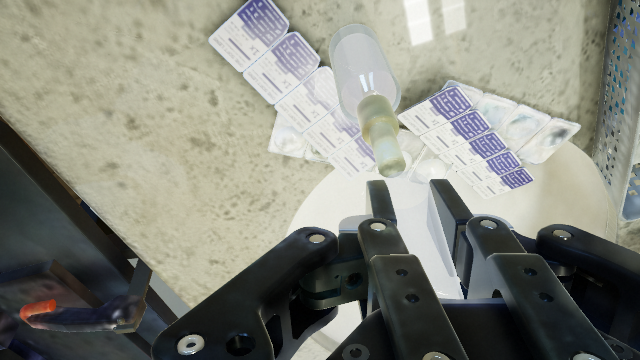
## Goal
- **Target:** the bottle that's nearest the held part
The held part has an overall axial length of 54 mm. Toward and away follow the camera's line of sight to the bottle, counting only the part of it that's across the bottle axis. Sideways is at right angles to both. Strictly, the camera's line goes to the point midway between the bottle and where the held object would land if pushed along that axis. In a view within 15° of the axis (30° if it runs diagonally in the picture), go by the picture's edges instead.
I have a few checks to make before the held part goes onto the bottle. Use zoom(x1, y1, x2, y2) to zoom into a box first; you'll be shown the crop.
zoom(330, 140, 470, 280)
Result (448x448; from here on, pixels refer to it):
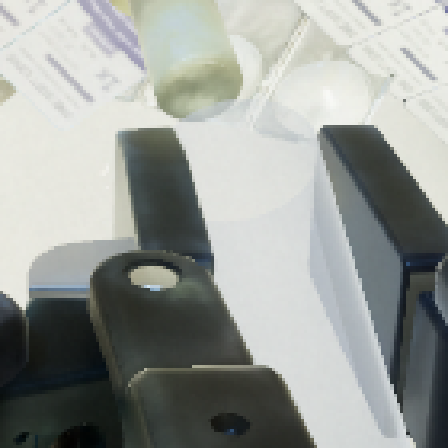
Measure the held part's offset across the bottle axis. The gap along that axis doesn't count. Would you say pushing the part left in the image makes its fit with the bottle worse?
No
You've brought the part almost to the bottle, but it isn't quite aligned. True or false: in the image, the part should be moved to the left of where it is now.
True
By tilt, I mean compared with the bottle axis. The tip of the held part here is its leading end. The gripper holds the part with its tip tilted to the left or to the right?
The tip is tilted to the right.
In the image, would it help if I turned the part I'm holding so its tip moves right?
No
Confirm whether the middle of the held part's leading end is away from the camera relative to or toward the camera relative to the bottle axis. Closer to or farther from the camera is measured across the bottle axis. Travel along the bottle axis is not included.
away
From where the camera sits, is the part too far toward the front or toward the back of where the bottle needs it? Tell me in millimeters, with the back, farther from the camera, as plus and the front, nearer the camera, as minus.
+1.9 mm
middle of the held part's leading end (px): [235, 162]
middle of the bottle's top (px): [200, 91]
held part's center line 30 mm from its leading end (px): [280, 344]
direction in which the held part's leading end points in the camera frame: [-0.01, -0.65, 0.76]
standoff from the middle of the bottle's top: 12.9 mm
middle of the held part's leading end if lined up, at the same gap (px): [220, 155]
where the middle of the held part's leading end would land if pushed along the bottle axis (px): [214, 98]
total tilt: 3 degrees
